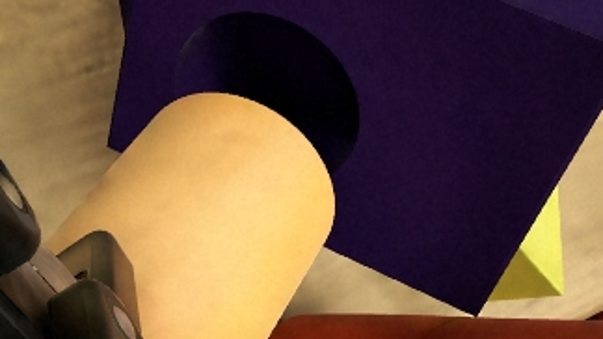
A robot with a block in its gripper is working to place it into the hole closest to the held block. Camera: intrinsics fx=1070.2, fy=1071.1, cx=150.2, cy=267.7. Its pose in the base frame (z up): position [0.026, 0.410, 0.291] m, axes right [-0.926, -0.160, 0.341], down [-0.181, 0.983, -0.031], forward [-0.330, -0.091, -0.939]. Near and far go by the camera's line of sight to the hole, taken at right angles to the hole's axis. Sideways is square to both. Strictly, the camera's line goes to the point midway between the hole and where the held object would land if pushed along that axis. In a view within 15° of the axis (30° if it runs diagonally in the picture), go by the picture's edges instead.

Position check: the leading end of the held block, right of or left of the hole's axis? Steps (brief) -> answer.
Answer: Leading end at (236, 183), hole at (263, 104)
Gap along the axis ≈ 27.0 mm
Pushed straight in, it lands at (289, 106)
Its miss has a component of 22.1 px right
Scale that way ≈ 4.96 px/mm
Offset = 22.1 / 4.96 = 4.5 mm
Answer: right
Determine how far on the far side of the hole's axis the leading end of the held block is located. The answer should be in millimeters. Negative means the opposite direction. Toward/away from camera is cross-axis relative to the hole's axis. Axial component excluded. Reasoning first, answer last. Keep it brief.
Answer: Leading end at (236, 183), hole at (263, 104)
Gap along the axis ≈ 27.0 mm
Pushed straight in, it lands at (289, 106)
Its miss has a component of 13.1 px towards the camera
Scale that way ≈ 3.95 px/mm
Offset = 13.1 / 3.95 = 3.3 mm
Answer: -3.3
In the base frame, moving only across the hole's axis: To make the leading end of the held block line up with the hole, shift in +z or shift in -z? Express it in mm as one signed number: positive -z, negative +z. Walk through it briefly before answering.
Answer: Move right ≈ -4.4 mm, along [-0.86, 0.44, 0.27]
Move away from the camera ≈ 3.3 mm, along [-0.01, 0.52, -0.86]
z: -4.4 × 0.27 + 3.3 × -0.86 = -4.0 mm
Answer: 4.0
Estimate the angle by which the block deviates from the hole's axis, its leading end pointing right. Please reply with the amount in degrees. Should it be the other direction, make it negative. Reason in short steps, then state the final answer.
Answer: Leading end at (236, 183)
30 mm back along its center line: (163, 284)
If it were straight, that would be at (165, 285)
The difference has a component of 2.4 px left
At about 6.03 px/mm, that's 2.4 / 6.03 = 0.4 mm
Its tail end leans asin(0.4 / 30) = 1° that way, so its leading end points right
Answer: 1
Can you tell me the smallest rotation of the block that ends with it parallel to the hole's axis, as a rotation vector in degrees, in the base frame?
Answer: [0, 0, 1]
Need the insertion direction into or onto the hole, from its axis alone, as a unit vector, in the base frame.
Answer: [-0.51, -0.74, -0.44]
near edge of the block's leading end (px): (285, 115)
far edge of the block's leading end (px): (194, 241)
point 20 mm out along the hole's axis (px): (224, 159)
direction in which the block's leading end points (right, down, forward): [0.46, -0.61, 0.65]
